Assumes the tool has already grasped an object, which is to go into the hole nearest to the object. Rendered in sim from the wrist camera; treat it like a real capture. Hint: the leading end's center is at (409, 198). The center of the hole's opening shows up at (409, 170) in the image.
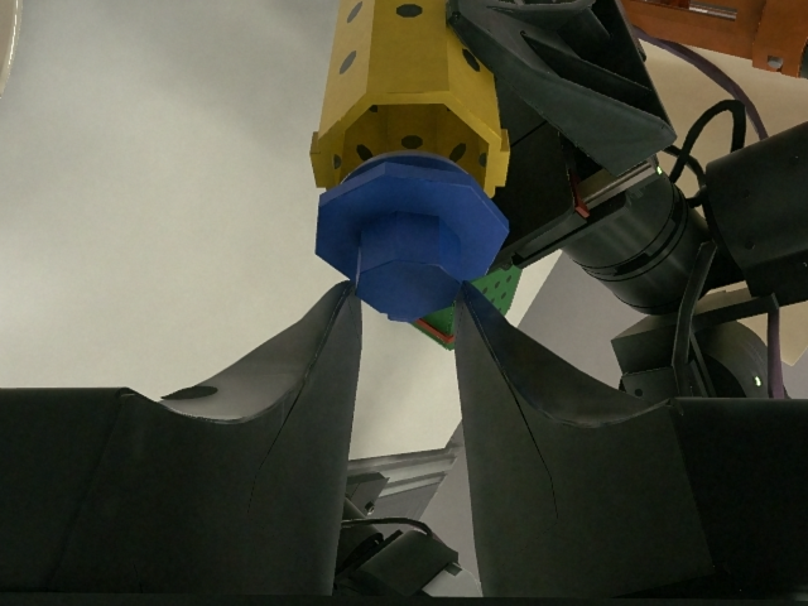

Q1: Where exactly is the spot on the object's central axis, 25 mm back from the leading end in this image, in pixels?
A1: (407, 277)
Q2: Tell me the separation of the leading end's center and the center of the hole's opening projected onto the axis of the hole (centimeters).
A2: 0.50 cm
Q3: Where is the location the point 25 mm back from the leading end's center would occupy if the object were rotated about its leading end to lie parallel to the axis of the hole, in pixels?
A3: (408, 272)
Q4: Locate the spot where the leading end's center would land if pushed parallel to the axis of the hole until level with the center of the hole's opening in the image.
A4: (409, 185)
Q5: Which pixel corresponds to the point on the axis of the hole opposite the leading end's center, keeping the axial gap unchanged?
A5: (409, 184)
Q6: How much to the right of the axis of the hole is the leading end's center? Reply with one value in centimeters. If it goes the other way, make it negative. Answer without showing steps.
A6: +0.02
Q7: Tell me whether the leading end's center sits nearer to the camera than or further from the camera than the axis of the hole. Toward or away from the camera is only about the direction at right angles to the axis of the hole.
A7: further
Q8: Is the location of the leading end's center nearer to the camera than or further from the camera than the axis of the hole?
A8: further
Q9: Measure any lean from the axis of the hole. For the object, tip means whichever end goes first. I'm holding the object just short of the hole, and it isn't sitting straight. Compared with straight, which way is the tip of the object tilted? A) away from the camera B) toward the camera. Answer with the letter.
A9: B
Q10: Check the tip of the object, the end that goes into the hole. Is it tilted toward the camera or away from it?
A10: Toward the camera
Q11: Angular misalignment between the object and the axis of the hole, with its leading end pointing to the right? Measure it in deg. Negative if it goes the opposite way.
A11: 0
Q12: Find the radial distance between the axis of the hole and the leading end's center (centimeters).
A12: 0.50 cm
